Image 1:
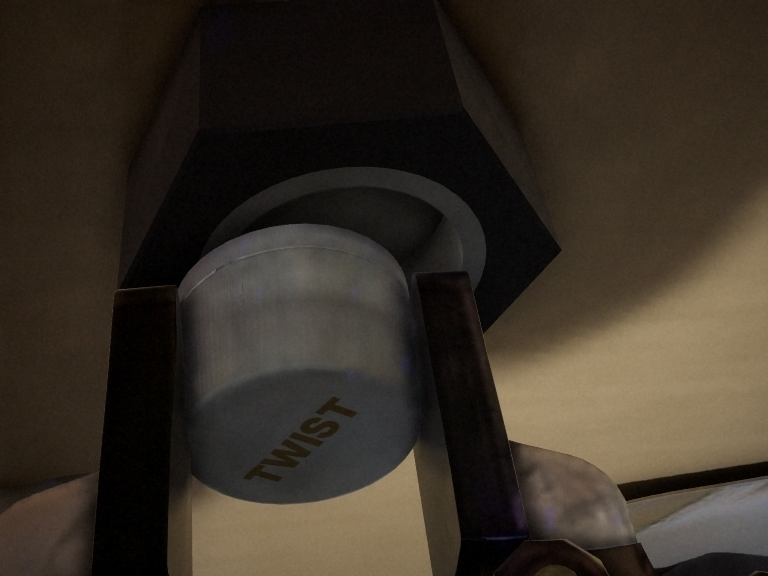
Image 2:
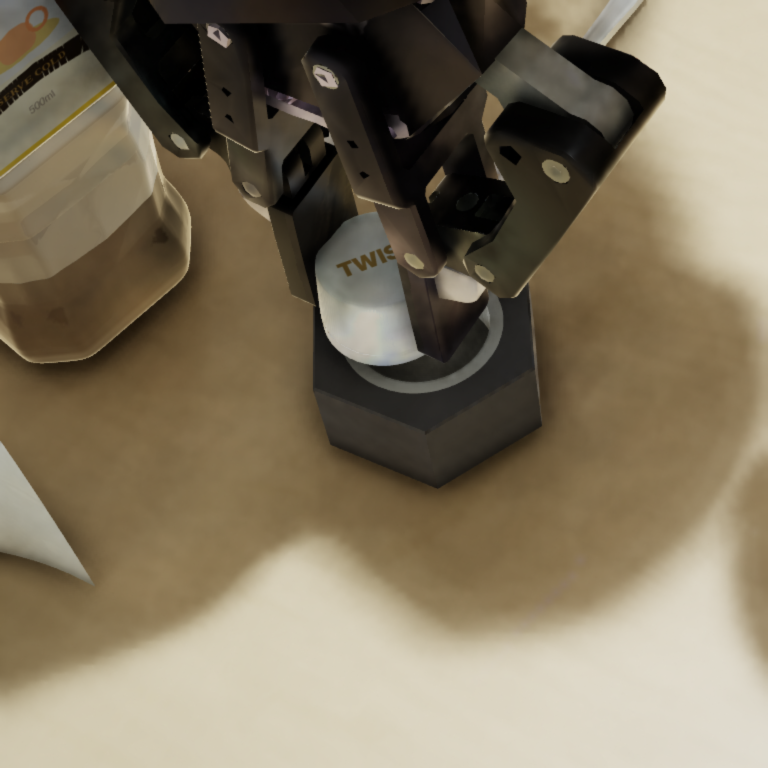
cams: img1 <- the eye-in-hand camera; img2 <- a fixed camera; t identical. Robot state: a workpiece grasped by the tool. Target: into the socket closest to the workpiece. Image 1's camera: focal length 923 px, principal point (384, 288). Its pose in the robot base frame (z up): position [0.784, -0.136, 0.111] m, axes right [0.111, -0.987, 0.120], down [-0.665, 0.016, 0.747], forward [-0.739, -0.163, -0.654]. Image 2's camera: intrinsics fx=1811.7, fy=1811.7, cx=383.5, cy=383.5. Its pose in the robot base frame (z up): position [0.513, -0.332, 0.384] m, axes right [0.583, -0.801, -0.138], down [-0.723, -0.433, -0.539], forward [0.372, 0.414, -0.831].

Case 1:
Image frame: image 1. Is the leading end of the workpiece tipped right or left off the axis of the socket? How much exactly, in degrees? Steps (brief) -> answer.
Leading end at (291, 309)
20 mm back along its center line: (302, 431)
If it were straight, that would be at (301, 435)
The difference has a component of 1.5 px right
At about 8.32 px/mm, that's 1.5 / 8.32 = 0.2 mm
Its back end leans asin(0.2 / 20) = 1° that way, so its leading end points left
So: Left, 1 deg

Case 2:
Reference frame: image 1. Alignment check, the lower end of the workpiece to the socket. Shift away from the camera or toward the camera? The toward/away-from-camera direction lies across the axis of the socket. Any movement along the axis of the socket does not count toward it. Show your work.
Image 1: leading end at (291, 309), socket at (343, 275)
Image 2: leading end at (388, 312), socket at (421, 325)
Let g be the gap along the axis, d the offset away from image 1's camera, and s the offset to the right in image 1
s ≈ -7.4 mm
In image 1 it looks 3.7 mm out along the axis: 0.74 g + 0.67 d + 0.03 s = 3.7
In image 2 it looks 4.6 mm out along the axis: 0.58 g - 0.64 d - 0.51 s = 4.6
Solving: g = 3.6 mm, d = 1.9 mm
So: Toward

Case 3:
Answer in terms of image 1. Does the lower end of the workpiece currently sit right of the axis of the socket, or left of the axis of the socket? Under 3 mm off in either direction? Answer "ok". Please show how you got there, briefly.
Leading end at (291, 309), socket at (343, 275)
Gap along the axis ≈ 3.6 mm
Pushed straight in, it lands at (290, 289)
Its miss has a component of 54.0 px left
Scale that way ≈ 7.3 px/mm
Offset = 54.0 / 7.3 = 7.4 mm
So: Left

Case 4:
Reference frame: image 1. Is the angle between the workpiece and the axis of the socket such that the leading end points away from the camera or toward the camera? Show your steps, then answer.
If it were straight, the workpiece would be seen about 50° from end-on
It's seen about 48° from end-on
Its back end leans 50 - 48 = 2° toward the camera, so its leading end points away from the camera
So: Away
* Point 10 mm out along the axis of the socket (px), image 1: (350, 331)
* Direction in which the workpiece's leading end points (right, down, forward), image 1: [-0.13, -0.72, 0.68]
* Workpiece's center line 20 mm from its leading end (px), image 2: (379, 261)
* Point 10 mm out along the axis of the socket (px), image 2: (415, 301)
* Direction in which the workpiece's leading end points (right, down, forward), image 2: [0.11, 0.56, 0.82]
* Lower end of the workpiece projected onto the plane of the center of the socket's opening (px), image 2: (390, 321)

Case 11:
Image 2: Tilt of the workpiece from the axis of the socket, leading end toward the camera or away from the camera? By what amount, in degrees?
Toward, 1 deg
